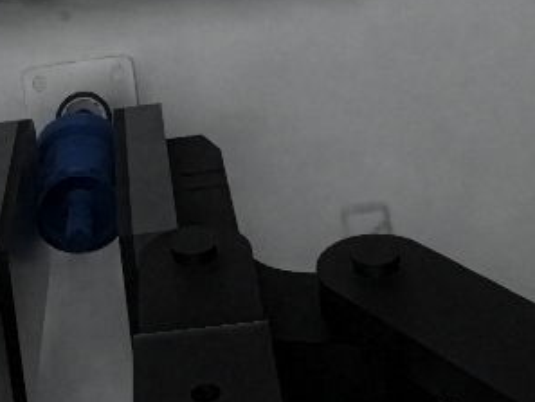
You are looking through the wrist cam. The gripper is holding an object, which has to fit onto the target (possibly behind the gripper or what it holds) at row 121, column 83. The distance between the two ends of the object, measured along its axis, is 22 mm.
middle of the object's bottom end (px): (80, 155)
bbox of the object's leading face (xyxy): [32, 110, 128, 198]
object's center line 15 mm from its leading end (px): (79, 213)
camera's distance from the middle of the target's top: 20.1 cm
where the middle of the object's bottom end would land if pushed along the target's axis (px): (80, 153)
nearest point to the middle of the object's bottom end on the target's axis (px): (83, 122)
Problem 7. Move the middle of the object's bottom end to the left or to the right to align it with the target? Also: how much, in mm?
0 mm
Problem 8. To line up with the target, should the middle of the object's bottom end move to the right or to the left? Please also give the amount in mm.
0 mm
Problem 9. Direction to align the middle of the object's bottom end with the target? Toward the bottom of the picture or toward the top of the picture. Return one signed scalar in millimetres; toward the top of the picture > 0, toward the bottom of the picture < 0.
4
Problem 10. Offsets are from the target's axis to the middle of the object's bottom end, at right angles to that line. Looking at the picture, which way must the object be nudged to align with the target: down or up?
Up
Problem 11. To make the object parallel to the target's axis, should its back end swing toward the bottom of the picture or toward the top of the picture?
up
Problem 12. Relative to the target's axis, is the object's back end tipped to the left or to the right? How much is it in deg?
0°
